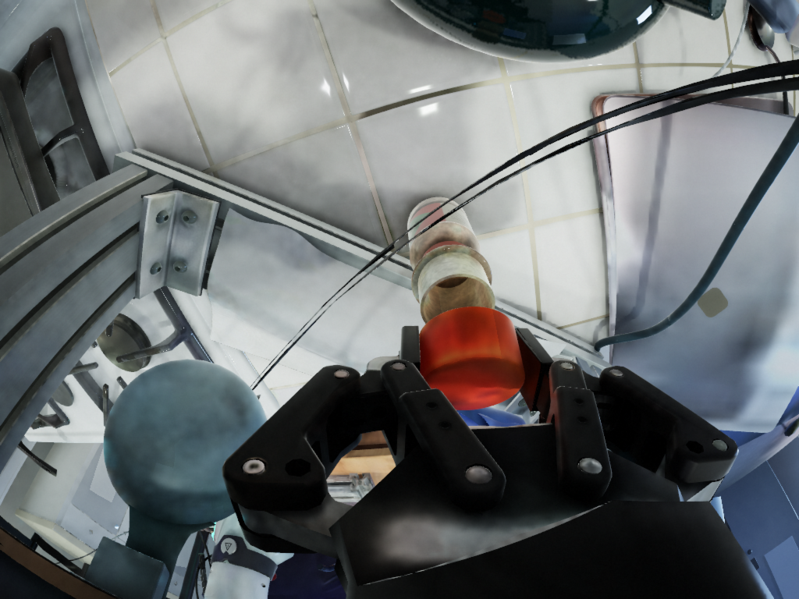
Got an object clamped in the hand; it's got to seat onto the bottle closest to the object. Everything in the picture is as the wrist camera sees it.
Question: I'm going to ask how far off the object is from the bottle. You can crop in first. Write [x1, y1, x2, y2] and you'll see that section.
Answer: [380, 190, 600, 410]
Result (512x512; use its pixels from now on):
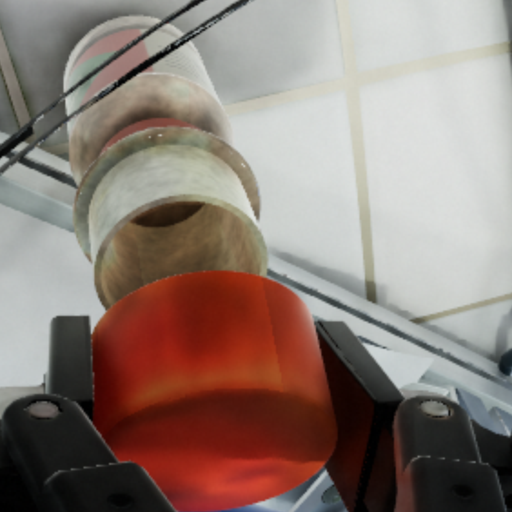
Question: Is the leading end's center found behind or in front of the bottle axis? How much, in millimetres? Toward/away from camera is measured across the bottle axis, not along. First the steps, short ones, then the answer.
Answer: Leading end at (202, 345), bottle at (181, 271)
Gap along the axis ≈ 27.2 mm
Pushed straight on, it lands at (182, 264)
Its miss has a component of 6.7 px toward the viewer
Scale that way ≈ 3.84 px/mm
Offset = 6.7 / 3.84 = 1.7 mm
Final answer: in front, 1.7 mm
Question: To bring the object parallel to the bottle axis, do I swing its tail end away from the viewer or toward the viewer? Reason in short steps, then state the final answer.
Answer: If it were straight, the object would be seen about 40° from end-on
It's seen about 54° from end-on
Its tail end leans 54 - 40 = 14° away from the viewer, so its leading end points toward the viewer
Final answer: toward
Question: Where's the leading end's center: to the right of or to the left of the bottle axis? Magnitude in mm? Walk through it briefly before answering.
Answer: Leading end at (202, 345), bottle at (181, 271)
Gap along the axis ≈ 27.2 mm
Pushed straight on, it lands at (182, 264)
Its miss has a component of 2.4 px to the right
Scale that way ≈ 4.68 px/mm
Offset = 2.4 / 4.68 = 0.5 mm
Final answer: right, 0.5 mm
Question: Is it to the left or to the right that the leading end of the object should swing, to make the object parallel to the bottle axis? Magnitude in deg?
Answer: left, 5°
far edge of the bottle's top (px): (197, 338)
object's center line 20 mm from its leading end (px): (213, 436)
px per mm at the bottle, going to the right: 4.7
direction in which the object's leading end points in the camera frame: [0.01, -0.73, 0.68]
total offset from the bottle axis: 1.8 mm
